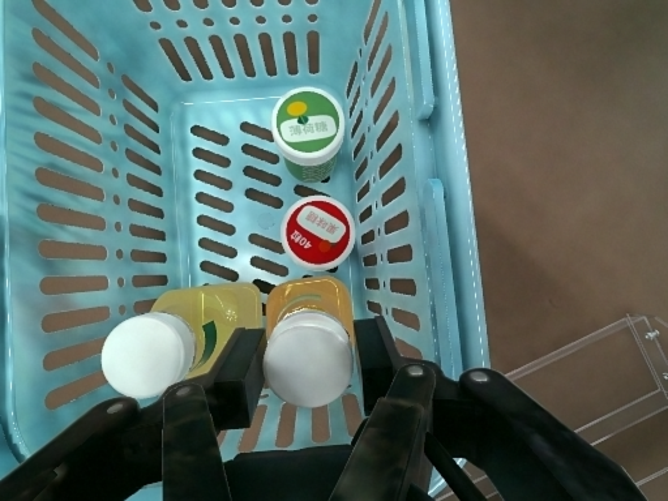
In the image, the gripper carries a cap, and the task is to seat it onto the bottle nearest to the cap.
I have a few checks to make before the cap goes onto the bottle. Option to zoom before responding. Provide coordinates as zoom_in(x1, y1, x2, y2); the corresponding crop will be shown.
zoom_in(220, 270, 380, 430)
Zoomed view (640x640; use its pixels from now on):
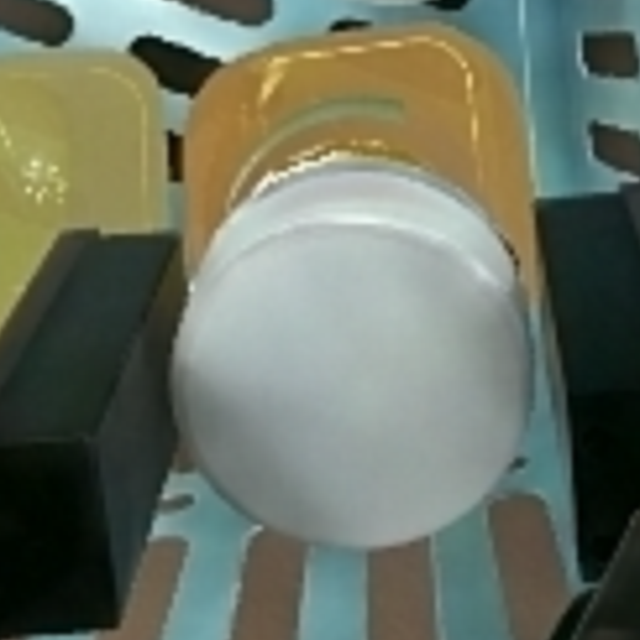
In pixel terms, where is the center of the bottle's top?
[350, 288]
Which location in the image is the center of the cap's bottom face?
[360, 317]
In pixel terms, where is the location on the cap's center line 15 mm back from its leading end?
[353, 381]
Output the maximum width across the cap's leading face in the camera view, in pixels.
337 px
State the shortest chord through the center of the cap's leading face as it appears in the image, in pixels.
310 px
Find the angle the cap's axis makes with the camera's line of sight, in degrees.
26.1 deg
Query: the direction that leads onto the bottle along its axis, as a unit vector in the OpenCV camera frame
[-0.05, 0.06, 1.00]
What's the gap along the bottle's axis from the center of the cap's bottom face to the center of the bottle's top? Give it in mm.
Hard to tell when looking along the axis: probably 0 to 14 mm. A side view would settle it.
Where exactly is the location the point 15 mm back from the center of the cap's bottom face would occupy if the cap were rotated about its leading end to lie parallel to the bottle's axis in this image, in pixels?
[357, 348]
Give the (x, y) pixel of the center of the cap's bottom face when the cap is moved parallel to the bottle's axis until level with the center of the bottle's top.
[361, 303]
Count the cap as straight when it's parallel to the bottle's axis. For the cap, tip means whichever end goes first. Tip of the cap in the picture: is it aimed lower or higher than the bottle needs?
higher
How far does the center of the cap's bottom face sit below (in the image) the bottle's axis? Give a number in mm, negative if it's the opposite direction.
2
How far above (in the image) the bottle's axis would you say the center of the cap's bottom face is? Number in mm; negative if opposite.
-2
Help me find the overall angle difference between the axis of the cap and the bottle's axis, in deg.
13.8 deg
